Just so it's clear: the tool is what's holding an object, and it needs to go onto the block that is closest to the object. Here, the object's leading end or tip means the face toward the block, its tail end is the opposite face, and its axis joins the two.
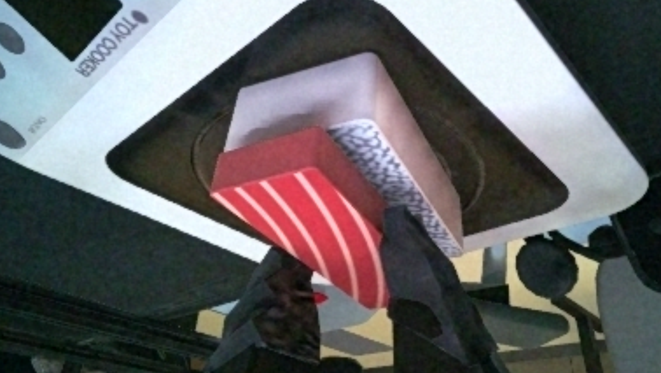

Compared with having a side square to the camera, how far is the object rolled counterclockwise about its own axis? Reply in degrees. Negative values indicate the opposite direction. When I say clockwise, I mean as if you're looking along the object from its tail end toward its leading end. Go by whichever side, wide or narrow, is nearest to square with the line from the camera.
28
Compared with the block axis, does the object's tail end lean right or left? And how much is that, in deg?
Right, 1°
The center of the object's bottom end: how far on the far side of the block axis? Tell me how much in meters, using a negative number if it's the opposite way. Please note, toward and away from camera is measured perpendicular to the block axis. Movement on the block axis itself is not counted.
-0.002
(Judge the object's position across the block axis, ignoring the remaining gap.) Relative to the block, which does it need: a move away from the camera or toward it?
away
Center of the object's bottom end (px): [350, 219]
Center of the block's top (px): [360, 213]
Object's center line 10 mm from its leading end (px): [348, 256]
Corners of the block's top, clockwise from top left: [216, 155], [370, 115], [467, 257], [354, 270]
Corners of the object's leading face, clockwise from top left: [217, 152], [320, 122], [444, 267], [368, 277]
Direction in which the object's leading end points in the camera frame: [0.05, -0.81, 0.59]
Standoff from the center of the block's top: 0.003 m
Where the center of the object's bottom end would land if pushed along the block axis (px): [351, 208]
